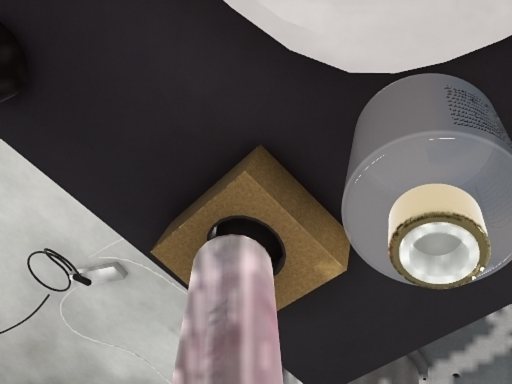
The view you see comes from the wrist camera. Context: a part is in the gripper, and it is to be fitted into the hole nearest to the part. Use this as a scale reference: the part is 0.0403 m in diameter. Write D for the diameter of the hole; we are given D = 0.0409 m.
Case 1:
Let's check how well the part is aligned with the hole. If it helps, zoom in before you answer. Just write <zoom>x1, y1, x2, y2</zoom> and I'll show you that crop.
<zoom>0, 104, 280, 384</zoom>
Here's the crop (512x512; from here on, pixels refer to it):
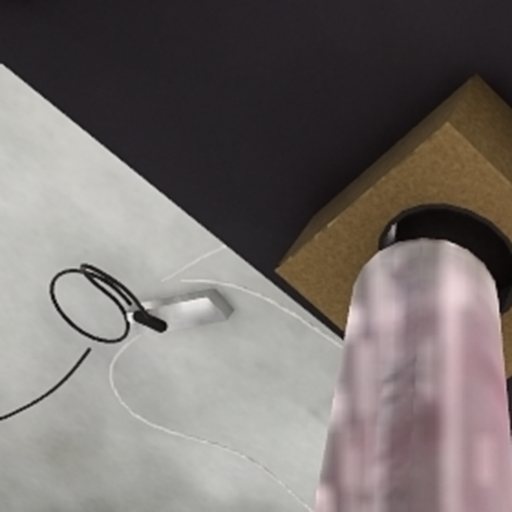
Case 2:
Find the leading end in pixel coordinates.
x=425, y=302
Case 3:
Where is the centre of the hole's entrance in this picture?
x=448, y=267
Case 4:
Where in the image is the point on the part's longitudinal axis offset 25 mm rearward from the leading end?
x=422, y=356
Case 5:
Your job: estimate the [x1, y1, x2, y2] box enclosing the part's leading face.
[352, 238, 497, 361]
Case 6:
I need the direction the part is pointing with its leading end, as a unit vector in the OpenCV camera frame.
[-0.02, -0.40, 0.92]
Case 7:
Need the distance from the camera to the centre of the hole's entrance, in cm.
25.4 cm
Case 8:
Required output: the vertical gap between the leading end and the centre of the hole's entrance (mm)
17.4
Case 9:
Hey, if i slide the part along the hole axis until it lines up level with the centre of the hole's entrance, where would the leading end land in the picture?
x=442, y=264
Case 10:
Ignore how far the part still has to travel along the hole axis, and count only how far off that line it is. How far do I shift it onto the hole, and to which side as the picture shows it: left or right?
2.1 mm to the right
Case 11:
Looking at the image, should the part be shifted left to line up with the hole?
No
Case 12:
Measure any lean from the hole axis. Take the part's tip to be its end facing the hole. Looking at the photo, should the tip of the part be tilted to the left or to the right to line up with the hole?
To the right.
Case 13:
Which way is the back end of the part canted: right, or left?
It's canted right.
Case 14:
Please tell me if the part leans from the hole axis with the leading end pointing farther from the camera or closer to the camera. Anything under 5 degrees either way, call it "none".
Farther
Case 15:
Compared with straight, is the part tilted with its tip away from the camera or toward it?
It's tilted with its tip away from the camera.
